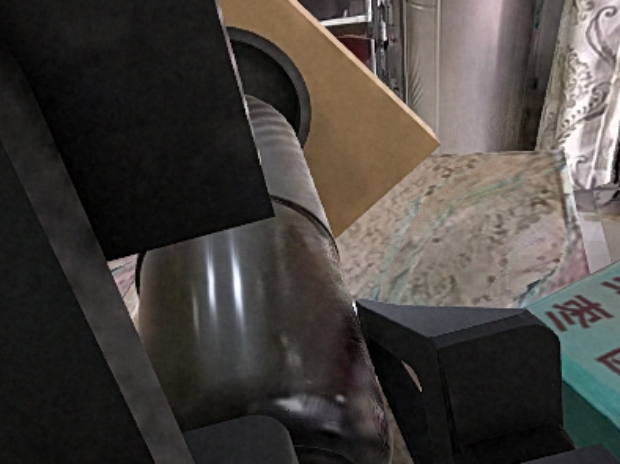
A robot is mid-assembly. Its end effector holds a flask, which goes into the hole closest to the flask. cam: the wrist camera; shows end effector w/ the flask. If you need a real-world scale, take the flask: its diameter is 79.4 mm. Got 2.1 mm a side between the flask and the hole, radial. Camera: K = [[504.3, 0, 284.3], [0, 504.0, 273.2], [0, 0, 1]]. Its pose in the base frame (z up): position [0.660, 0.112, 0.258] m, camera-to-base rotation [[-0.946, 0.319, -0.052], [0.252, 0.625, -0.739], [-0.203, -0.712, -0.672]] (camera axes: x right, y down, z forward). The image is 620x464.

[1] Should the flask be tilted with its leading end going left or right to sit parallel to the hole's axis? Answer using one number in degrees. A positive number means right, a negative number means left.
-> 3

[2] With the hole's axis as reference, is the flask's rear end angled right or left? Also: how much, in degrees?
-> 3 degrees right

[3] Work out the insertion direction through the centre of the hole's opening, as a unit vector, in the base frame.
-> [-0.18, -0.98, 0.00]

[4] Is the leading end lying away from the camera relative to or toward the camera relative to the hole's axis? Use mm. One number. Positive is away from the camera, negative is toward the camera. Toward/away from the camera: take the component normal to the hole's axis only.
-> 12.7

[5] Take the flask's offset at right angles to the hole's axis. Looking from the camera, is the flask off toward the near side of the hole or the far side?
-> Far side

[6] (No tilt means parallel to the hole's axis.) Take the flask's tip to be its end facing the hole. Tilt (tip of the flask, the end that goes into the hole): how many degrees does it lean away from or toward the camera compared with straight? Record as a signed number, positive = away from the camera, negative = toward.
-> 4°

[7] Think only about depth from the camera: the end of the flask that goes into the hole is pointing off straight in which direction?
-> Away from the camera

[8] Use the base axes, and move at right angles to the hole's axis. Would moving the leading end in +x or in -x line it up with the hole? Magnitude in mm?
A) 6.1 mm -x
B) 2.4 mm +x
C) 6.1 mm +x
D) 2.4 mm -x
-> D

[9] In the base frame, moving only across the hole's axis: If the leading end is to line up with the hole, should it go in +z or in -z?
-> +z

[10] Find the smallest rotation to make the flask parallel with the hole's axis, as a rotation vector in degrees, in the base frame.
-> [-3, 0, -4]
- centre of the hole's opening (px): (224, 119)
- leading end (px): (226, 168)
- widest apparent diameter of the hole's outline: 156 px
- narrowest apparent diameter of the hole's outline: 144 px
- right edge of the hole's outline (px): (300, 122)
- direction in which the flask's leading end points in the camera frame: [-0.15, -0.62, 0.77]
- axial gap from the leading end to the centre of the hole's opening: 29.8 mm
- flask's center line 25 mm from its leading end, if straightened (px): (226, 195)
